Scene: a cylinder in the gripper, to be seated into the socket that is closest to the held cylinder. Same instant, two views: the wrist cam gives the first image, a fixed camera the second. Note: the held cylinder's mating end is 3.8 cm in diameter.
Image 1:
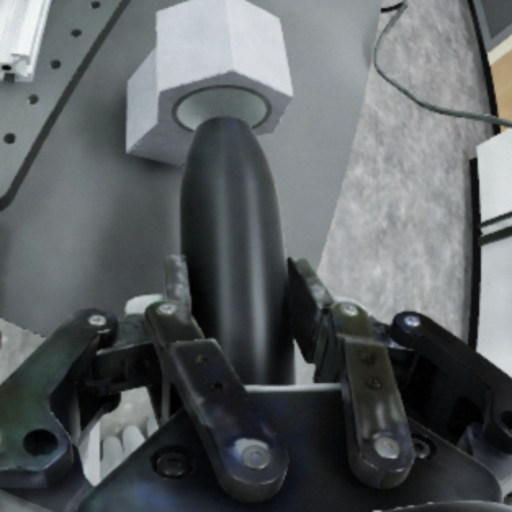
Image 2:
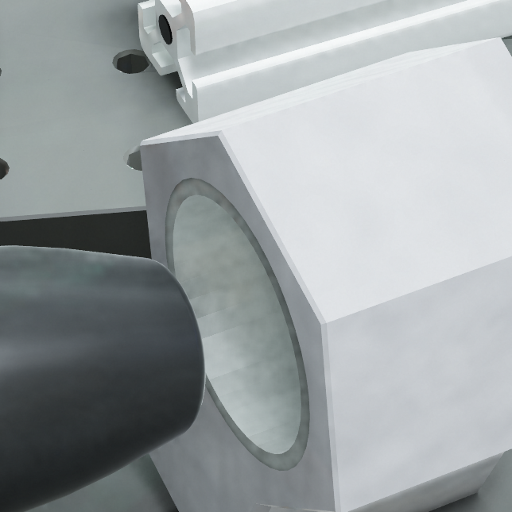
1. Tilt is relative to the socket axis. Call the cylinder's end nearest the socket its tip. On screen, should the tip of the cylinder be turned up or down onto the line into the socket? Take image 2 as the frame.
up
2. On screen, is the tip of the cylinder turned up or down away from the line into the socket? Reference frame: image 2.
down
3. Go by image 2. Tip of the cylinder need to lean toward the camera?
Yes
